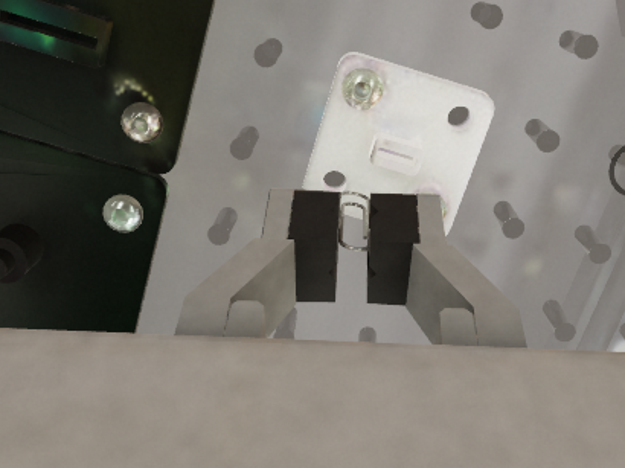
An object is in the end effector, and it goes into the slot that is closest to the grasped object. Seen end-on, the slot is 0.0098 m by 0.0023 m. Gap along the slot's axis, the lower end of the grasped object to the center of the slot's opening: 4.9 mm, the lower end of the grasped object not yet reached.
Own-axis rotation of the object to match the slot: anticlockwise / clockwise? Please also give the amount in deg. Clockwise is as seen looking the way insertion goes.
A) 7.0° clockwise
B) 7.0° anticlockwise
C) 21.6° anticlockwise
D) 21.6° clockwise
A
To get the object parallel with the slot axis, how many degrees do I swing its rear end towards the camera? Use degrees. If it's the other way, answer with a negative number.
+0.1
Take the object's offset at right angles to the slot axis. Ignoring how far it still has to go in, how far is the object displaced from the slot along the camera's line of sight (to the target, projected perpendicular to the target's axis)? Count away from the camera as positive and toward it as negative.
+6.6 mm
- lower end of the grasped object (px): (354, 192)
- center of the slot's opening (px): (396, 157)
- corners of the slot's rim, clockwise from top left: (379, 147), (417, 158), (414, 167), (376, 155)
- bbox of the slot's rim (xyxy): [376, 147, 417, 167]
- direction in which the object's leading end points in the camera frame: [0.01, -0.31, 0.95]
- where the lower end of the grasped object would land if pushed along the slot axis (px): (354, 186)
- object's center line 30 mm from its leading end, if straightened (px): (353, 239)
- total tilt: 0.2°
